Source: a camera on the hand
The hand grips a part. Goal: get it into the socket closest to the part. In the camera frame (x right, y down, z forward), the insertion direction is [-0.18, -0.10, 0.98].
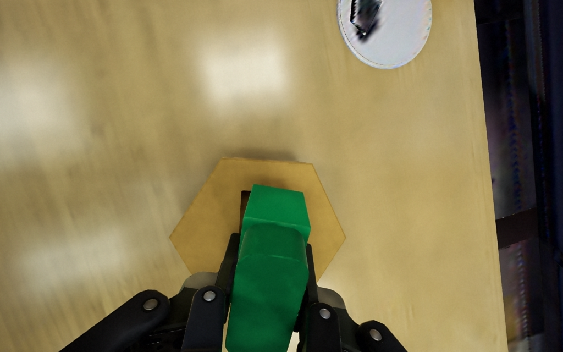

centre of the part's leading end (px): (270, 231)
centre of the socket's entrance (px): (263, 237)
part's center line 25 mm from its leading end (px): (267, 258)
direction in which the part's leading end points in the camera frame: [0.00, -0.36, 0.93]
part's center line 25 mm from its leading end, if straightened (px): (275, 247)
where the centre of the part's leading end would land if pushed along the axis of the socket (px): (267, 225)
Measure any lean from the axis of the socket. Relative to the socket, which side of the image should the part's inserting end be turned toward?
Left
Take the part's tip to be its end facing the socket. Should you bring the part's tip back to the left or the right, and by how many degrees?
The left, 14°
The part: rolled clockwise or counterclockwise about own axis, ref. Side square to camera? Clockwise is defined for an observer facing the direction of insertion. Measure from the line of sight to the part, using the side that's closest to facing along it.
clockwise
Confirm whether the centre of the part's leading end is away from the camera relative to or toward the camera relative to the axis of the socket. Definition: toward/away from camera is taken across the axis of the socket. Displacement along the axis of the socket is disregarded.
toward
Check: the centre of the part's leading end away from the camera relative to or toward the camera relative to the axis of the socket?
toward
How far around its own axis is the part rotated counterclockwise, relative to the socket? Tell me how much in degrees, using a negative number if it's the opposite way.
-5
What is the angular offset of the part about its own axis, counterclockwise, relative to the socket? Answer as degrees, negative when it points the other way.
-5
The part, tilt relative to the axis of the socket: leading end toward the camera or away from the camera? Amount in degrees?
12° toward
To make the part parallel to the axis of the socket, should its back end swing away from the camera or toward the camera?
toward
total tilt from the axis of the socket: 18°
